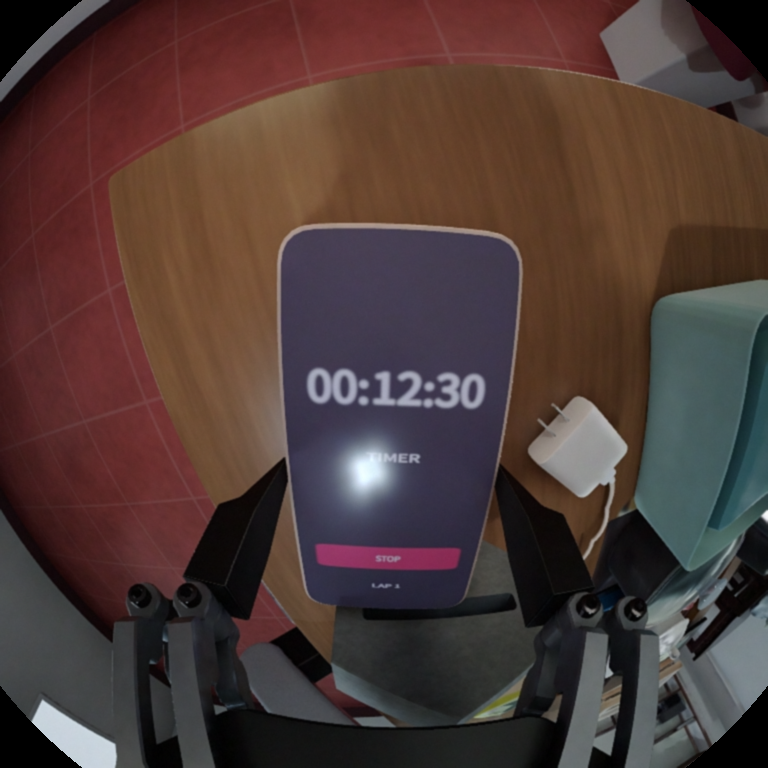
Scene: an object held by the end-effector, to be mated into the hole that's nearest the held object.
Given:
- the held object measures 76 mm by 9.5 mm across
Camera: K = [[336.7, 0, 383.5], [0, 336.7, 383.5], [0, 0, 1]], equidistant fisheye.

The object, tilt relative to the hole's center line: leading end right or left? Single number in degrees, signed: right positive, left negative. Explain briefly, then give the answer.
Leading end at (385, 603)
50 mm back along its center line: (389, 530)
If it were straight, that would be at (390, 534)
The difference has a component of 2.9 px left
At about 2.53 px/mm, that's 2.9 / 2.53 = 1.1 mm
Its rear end leans asin(1.1 / 50) = 1° that way, so its leading end points right
Final answer: +1
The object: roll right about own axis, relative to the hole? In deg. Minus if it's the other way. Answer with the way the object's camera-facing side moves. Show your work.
Across its leading end, its midline runs from (319, 598) to (450, 603)
Matched to the hole, that would run from (319, 601) to (450, 600)
So it's rolled about 3° left
Final answer: -3
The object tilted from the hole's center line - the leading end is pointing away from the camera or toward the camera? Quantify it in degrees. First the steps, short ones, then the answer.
Leading end at (385, 603)
50 mm back along its center line: (389, 530)
If it were straight, that would be at (390, 534)
The difference has a component of 4.3 px away from the camera
At about 1.75 px/mm, that's 4.3 / 1.75 = 2.5 mm
Its rear end leans asin(2.5 / 50) = 3° that way, so its leading end points toward the camera
Final answer: toward, 3°
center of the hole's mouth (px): (442, 608)
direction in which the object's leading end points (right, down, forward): [-0.03, 0.96, 0.28]
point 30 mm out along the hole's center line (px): (452, 573)
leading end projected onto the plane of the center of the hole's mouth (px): (384, 606)
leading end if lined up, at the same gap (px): (443, 605)
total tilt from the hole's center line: 3°
